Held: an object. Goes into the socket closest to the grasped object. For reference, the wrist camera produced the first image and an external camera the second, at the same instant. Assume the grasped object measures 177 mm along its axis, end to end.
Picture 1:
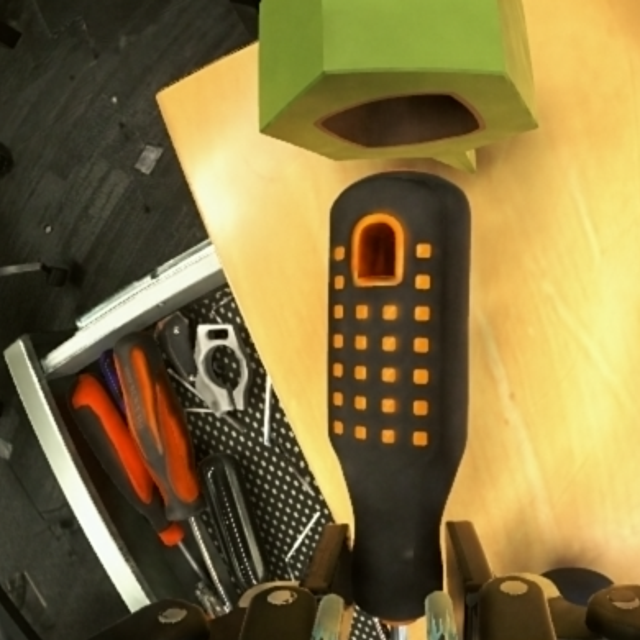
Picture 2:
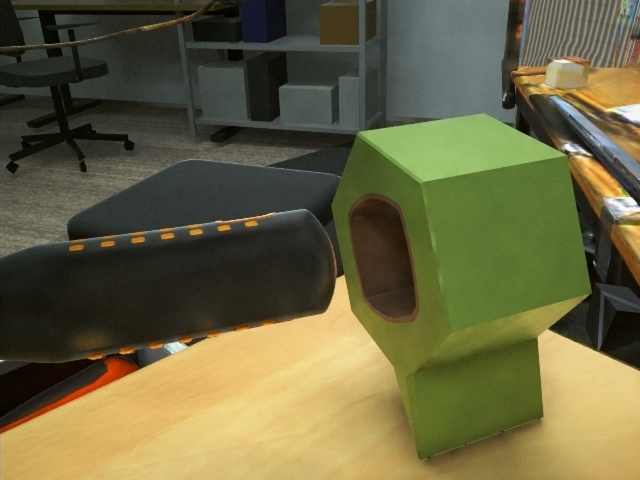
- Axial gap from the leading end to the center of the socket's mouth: 13 mm
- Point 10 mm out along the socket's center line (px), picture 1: x=404, y=162

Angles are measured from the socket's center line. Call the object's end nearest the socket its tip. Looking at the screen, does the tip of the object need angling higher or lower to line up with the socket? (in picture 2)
Higher

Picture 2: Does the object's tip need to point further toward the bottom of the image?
No
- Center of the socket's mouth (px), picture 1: x=402, y=123
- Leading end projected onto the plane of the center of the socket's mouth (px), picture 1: x=400, y=119
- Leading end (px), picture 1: x=403, y=172
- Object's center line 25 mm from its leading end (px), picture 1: x=402, y=279
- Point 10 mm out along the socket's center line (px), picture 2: x=345, y=266
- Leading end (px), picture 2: x=332, y=258
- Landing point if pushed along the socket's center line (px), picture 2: x=379, y=248
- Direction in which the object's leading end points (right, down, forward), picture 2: [0.95, -0.15, 0.28]

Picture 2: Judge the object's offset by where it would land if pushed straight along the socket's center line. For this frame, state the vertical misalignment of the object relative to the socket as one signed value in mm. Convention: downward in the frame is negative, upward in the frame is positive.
+3 mm

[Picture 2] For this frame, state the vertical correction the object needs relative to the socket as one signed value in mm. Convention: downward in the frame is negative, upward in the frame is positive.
-3 mm
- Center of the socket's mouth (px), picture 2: x=380, y=258

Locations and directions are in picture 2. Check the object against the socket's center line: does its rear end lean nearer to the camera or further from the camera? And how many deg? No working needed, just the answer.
Further, 3 deg

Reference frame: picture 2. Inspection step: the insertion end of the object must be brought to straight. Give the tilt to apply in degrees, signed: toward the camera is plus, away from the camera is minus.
-3°

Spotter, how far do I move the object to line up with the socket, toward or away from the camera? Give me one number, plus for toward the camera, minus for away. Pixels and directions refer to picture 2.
-1 mm

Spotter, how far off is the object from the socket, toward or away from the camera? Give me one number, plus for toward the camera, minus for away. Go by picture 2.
+1 mm
